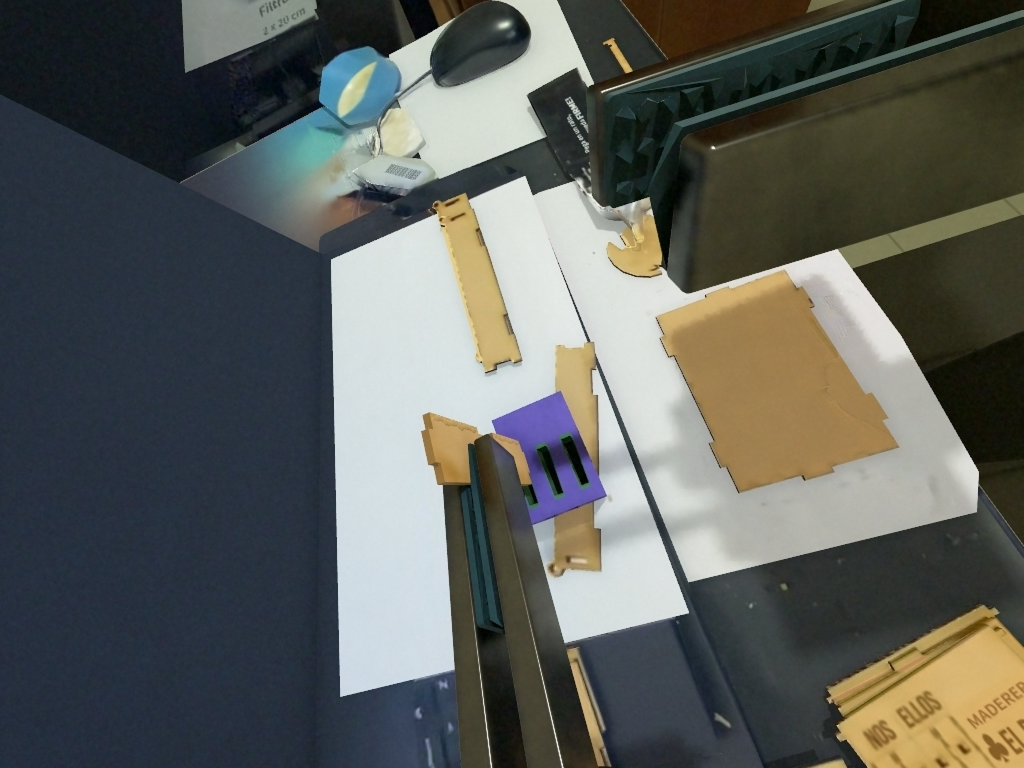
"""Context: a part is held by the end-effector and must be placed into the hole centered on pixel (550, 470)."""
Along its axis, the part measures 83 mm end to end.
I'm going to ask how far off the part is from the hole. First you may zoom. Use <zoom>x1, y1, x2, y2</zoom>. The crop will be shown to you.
<zoom>460, 390, 600, 530</zoom>
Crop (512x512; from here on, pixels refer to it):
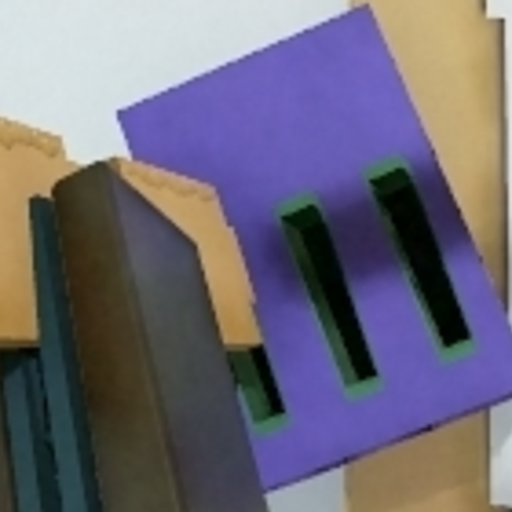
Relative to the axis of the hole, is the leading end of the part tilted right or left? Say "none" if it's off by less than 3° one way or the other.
Right
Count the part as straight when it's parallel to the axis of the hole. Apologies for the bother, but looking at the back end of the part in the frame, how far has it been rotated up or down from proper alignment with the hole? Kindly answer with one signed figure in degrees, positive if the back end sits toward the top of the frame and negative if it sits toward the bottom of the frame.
-1.7°
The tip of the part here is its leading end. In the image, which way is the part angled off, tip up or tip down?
Tip up
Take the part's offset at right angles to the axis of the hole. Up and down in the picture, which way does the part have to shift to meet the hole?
Down
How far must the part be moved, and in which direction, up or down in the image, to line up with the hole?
3.2 mm down
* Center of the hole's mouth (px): (330, 292)
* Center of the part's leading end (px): (236, 267)
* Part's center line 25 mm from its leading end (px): (165, 255)
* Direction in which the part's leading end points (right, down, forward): [0.35, 0.24, 0.90]
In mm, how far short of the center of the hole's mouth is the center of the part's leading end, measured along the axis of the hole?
Unclear when looking along the axis: about 0 to 20 mm. A look from the side would help.
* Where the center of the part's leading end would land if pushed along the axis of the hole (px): (241, 270)
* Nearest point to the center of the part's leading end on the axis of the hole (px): (327, 291)
